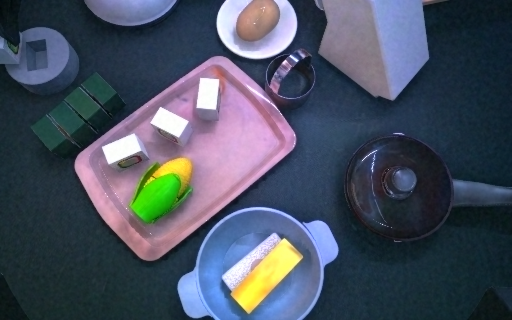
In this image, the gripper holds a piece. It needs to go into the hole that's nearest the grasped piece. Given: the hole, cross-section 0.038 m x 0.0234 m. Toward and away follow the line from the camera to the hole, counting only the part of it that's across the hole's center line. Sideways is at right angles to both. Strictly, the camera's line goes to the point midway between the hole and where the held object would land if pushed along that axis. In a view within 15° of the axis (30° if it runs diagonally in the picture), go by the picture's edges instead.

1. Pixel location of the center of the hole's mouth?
[36, 55]

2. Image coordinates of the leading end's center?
[11, 49]

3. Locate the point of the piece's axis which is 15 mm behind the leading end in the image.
[4, 42]

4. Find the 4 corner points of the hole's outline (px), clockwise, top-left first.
[25, 42], [45, 38], [48, 67], [27, 71]

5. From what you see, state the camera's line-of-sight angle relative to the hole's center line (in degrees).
39°

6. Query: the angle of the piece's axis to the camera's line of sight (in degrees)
36°

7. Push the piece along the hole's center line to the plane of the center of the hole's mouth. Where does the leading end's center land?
[15, 52]

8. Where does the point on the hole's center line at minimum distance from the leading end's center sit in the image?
[33, 51]

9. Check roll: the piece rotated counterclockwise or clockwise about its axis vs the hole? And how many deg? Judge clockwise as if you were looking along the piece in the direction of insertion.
clockwise, 9°

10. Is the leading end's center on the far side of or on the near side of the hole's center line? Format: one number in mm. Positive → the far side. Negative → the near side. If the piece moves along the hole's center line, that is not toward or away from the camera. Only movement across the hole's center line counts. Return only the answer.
20.2

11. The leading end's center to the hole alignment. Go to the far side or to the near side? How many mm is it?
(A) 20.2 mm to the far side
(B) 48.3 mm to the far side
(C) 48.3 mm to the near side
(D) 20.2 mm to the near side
D

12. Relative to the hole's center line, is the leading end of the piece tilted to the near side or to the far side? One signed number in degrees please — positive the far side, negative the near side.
5

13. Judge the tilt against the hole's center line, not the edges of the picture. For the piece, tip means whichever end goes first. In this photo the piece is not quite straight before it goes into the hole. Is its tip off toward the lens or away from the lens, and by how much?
Away from the lens, 5°
